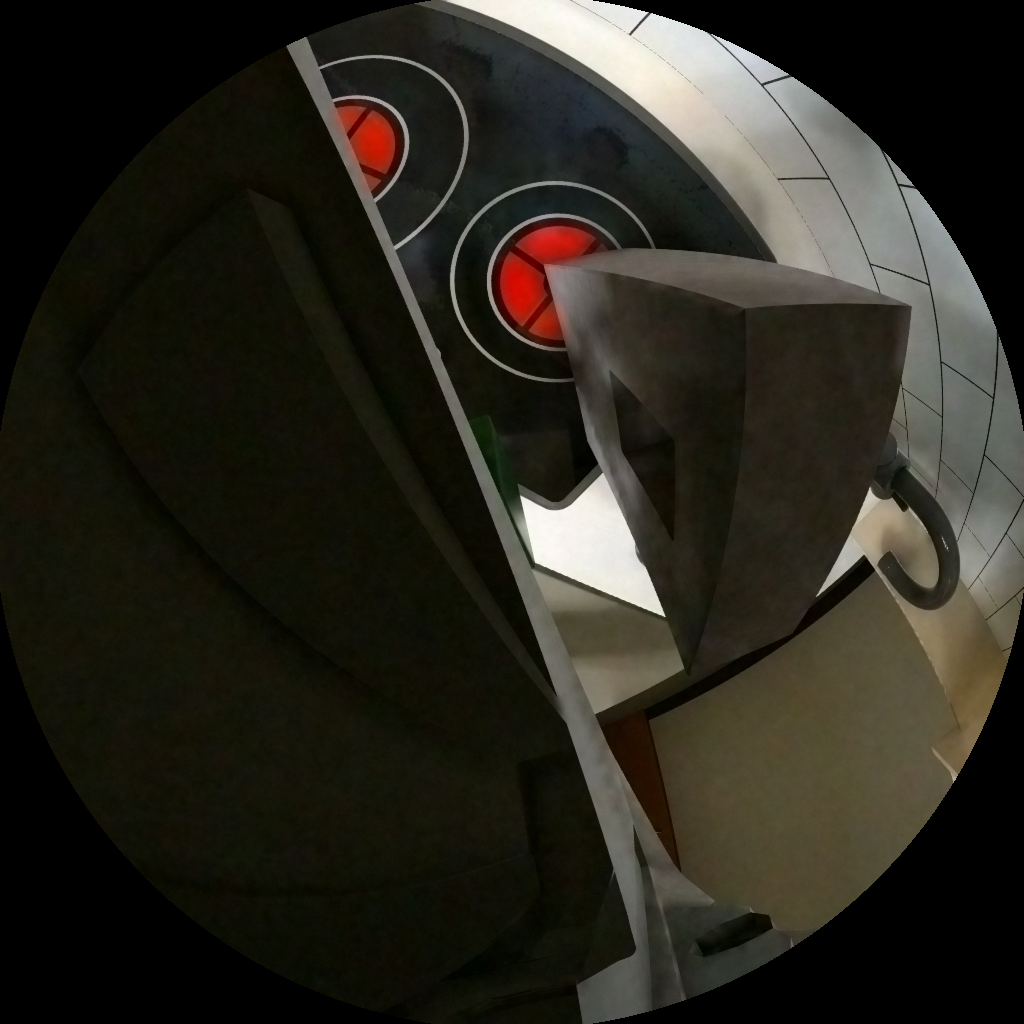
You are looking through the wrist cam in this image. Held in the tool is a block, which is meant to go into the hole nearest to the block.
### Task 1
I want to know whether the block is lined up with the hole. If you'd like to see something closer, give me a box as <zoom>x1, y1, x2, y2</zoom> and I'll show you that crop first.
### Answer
<zoom>450, 320, 760, 630</zoom>
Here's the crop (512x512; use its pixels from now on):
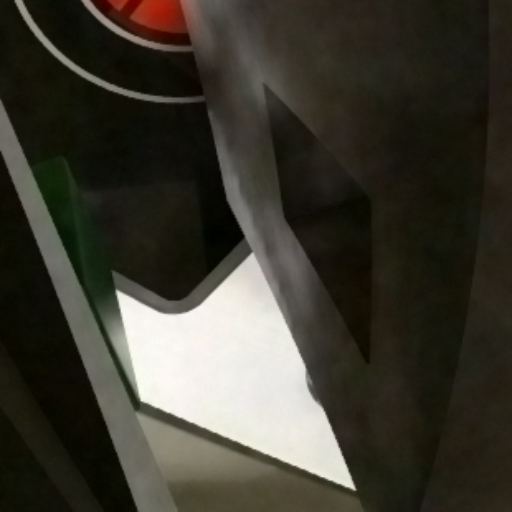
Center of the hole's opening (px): (315, 210)
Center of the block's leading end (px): (100, 271)
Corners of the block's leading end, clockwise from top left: (63, 151), (111, 265), (144, 412), (82, 280)
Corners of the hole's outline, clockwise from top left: (262, 80), (370, 199), (369, 368), (283, 217)
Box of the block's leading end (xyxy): [63, 151, 144, 412]
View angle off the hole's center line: 75°
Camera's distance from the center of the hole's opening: 8.7 cm
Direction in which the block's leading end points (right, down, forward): [0.94, -0.32, -0.12]
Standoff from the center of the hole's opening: 33.2 mm
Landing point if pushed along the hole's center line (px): (303, 214)
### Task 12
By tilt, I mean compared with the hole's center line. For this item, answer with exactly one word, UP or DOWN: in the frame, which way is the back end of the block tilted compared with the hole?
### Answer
DOWN
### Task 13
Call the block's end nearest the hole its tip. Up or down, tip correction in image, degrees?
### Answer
Down 3°
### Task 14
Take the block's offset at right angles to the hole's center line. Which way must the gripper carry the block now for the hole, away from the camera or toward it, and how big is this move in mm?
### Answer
Toward the camera, 7.9 mm.
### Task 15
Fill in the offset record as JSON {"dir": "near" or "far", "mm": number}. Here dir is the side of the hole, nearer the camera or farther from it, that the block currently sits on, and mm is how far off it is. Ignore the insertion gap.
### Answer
{"dir": "far", "mm": 7.9}
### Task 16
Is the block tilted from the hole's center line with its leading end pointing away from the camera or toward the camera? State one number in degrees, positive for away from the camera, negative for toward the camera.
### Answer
1
